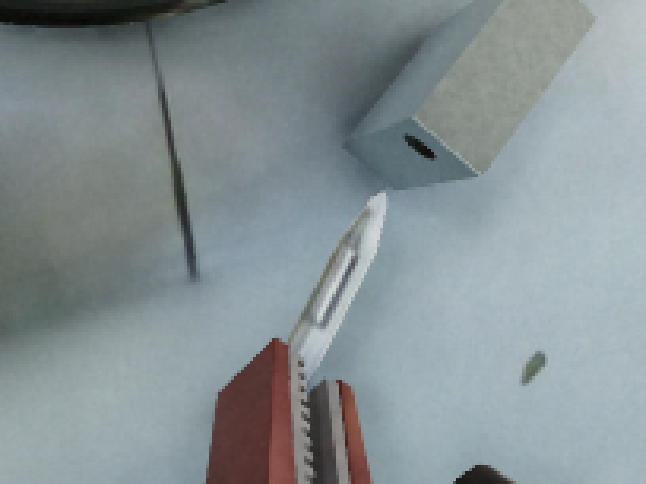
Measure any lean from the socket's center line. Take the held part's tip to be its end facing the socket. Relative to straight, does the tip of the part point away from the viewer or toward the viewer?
away
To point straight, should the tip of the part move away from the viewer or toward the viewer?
toward
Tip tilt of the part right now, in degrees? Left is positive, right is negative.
+10°
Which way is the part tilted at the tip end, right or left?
Left
